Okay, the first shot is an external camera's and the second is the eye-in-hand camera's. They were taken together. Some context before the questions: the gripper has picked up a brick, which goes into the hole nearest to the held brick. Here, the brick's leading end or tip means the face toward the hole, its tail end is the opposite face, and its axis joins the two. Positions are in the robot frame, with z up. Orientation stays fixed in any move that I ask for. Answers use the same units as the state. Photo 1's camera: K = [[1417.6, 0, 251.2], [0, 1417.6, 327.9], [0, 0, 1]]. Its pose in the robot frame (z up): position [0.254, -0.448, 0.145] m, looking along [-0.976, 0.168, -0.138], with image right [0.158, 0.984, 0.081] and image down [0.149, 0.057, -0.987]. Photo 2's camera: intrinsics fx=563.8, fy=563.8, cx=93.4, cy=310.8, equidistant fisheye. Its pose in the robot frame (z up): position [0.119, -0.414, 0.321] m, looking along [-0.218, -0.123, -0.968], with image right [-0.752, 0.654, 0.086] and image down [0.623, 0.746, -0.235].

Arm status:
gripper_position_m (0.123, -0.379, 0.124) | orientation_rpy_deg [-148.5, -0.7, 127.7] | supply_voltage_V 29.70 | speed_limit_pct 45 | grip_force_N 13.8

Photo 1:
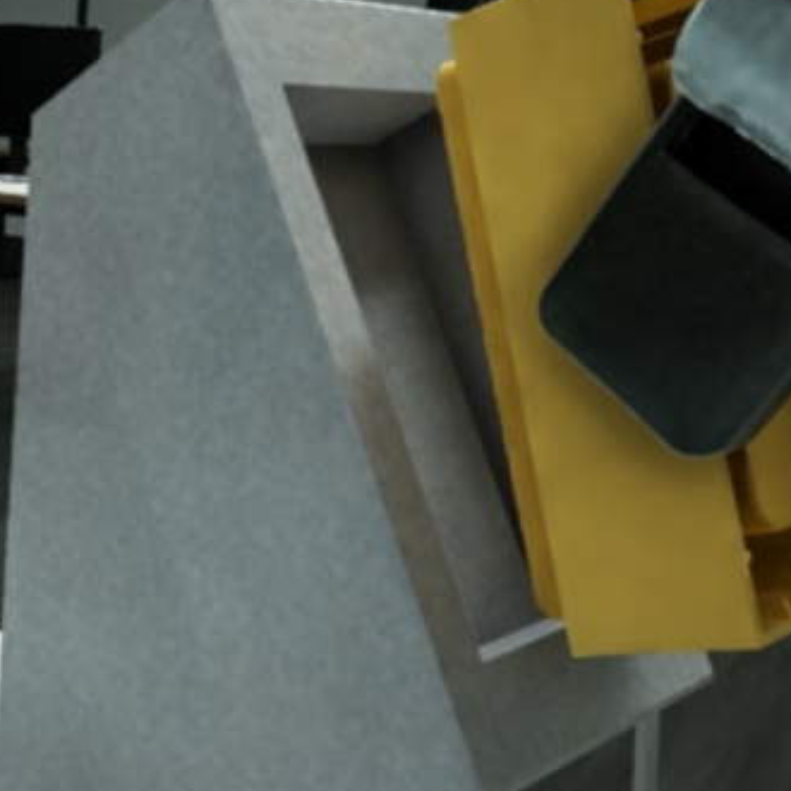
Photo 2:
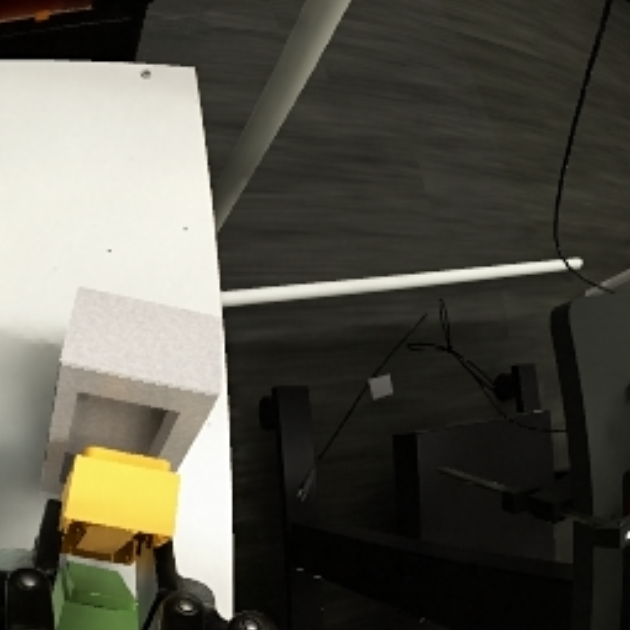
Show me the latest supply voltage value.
29.70 V
